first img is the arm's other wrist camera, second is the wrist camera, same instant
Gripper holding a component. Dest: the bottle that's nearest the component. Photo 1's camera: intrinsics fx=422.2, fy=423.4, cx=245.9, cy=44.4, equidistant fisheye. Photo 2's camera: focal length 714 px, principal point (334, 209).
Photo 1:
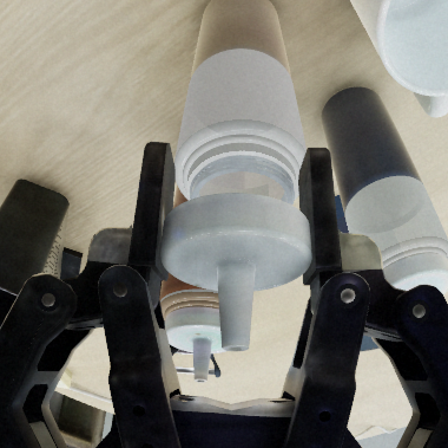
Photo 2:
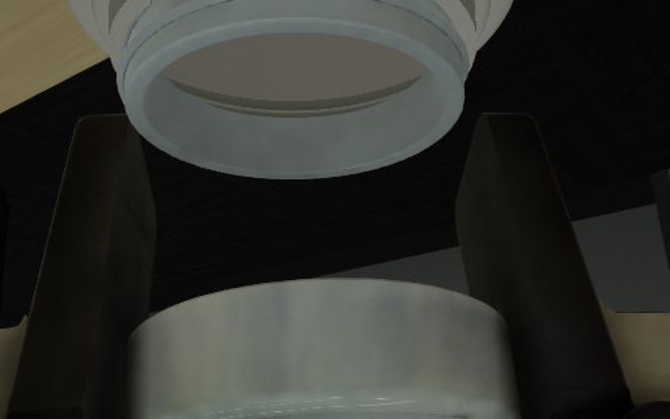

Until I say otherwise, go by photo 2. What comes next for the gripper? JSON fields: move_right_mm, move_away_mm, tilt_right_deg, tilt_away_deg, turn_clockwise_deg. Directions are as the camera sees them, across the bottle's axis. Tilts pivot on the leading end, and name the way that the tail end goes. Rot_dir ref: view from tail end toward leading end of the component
{"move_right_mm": -1.7, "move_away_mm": -12.2, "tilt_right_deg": -1, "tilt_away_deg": 9, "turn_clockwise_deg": 0}
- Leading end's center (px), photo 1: (236, 232)
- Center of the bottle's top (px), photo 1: (242, 204)
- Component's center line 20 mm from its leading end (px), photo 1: (235, 299)
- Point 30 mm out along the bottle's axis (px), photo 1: (243, 280)
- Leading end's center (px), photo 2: (319, 349)
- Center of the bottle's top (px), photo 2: (296, 117)
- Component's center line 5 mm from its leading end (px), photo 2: (321, 396)
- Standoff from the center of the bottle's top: 21.6 mm
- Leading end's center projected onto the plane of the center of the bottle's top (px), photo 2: (313, 165)
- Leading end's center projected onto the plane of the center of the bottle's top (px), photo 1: (236, 178)
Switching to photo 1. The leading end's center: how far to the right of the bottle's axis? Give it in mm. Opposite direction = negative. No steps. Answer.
-1.8
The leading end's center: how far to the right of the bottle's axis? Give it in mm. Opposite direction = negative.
-1.8
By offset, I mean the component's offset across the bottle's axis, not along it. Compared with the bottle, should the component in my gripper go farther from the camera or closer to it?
It should go farther from the camera.
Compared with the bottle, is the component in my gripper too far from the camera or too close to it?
It's too close to the camera.
